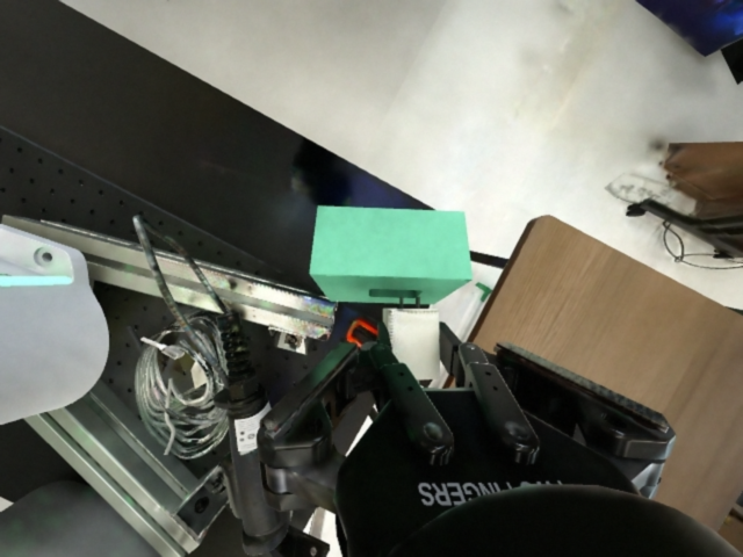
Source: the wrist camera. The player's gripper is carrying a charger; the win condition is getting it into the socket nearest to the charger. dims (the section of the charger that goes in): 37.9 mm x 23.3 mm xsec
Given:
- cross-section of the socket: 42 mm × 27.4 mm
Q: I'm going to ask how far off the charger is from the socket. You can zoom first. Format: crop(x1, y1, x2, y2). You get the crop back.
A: crop(360, 240, 520, 400)
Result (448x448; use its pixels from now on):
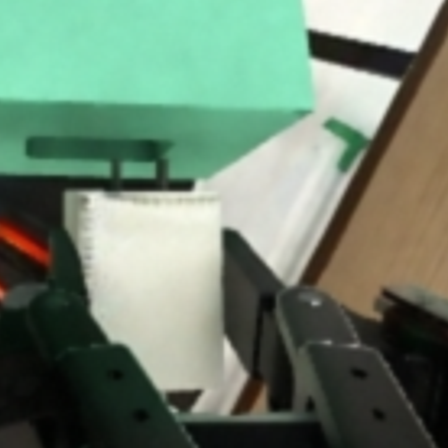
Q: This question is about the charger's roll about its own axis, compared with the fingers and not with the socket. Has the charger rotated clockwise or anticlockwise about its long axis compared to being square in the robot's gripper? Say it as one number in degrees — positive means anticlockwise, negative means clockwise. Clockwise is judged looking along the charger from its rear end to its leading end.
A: -6.4
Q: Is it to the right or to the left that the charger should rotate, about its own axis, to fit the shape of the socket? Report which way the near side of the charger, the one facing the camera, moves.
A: left
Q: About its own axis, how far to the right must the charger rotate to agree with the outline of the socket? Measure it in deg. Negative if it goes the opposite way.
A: -6.6
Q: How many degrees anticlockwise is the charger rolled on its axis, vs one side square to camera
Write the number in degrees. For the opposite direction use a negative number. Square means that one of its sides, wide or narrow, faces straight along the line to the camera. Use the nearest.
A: -17.8
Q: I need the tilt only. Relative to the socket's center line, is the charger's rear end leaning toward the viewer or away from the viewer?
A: away
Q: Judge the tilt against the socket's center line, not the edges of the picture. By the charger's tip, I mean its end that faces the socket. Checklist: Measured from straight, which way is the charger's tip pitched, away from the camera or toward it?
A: The tip is pitched 10.6° toward the camera.
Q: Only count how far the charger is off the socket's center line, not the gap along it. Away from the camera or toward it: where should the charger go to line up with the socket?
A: Away from it
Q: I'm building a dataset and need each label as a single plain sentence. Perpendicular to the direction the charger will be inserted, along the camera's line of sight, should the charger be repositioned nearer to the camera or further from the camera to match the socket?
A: It should be repositioned further from the camera.
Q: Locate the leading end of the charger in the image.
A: [138, 158]
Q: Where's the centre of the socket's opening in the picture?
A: [96, 150]
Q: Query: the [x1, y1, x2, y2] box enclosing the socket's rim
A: [24, 135, 178, 162]
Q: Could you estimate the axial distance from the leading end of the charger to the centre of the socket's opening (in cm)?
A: 0.56
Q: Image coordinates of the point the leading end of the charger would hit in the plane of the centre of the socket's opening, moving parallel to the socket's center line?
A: [138, 137]
